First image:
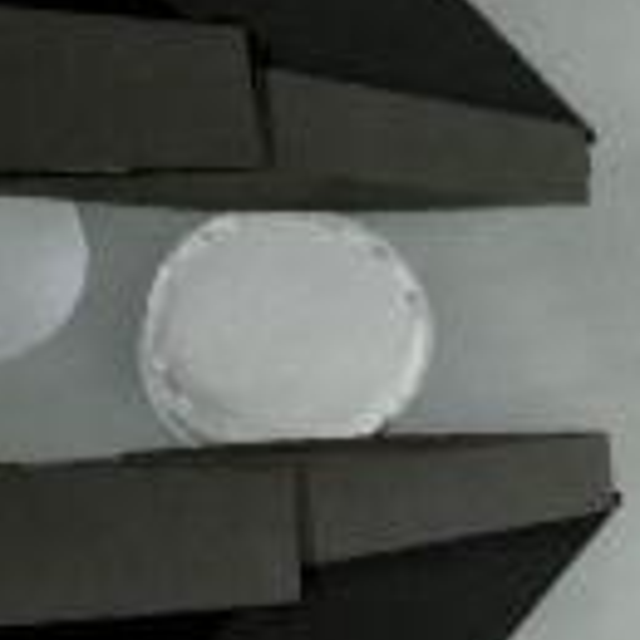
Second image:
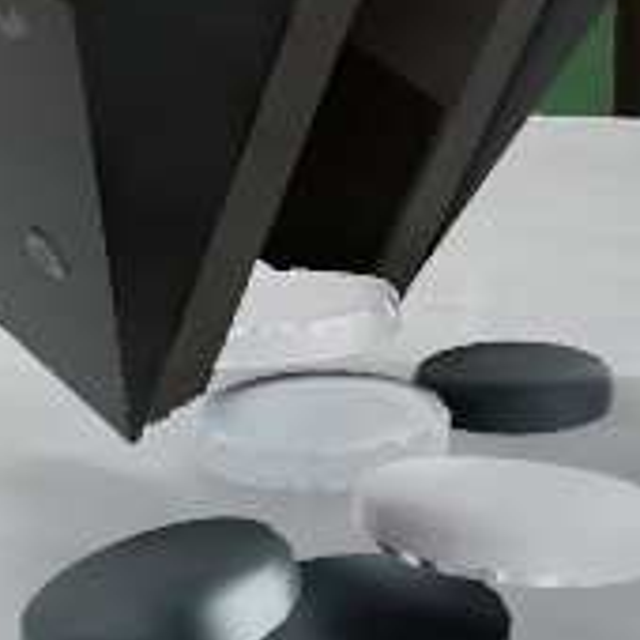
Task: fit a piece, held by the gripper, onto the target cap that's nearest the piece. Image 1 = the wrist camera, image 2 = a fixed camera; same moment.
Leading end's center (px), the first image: [295, 328]
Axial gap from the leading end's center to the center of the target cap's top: 6 mm
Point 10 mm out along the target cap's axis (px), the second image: [314, 276]
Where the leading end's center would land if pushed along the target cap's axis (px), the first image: [305, 326]
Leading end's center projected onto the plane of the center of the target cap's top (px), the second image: [271, 411]
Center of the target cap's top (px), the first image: [275, 359]

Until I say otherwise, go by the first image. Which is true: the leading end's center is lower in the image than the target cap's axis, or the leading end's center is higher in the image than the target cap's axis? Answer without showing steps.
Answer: Higher

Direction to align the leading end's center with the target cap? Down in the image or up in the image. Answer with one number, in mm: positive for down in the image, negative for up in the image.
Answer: 3
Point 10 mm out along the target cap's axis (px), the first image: [256, 364]
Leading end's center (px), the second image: [268, 332]
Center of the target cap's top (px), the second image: [319, 406]
